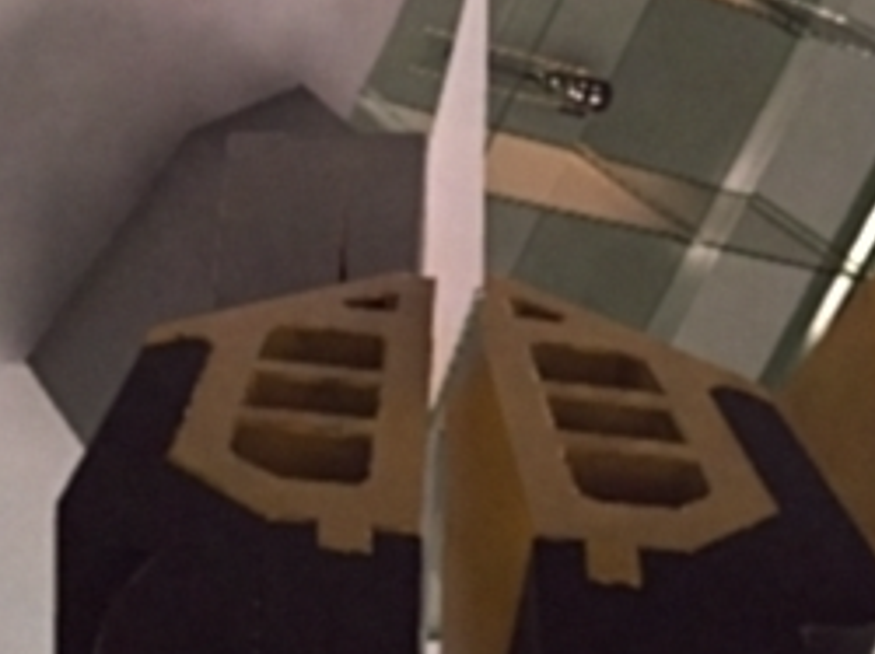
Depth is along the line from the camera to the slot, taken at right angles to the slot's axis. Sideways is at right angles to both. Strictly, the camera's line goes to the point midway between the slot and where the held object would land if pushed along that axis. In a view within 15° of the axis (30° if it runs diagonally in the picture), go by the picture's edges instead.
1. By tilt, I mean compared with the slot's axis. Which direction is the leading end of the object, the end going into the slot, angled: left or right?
left
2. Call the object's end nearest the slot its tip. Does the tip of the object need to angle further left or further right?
Further right
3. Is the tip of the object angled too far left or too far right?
Too far left
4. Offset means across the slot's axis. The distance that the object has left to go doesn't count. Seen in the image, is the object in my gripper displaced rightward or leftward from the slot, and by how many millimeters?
Rightward, 11.6 mm
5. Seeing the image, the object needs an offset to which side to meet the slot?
The left
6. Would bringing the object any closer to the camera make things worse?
Yes
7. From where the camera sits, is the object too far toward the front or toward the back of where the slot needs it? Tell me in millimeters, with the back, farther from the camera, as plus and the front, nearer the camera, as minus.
-12.4 mm
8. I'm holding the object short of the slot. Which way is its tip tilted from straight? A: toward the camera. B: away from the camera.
B
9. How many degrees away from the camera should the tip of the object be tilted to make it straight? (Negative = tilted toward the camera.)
-7°
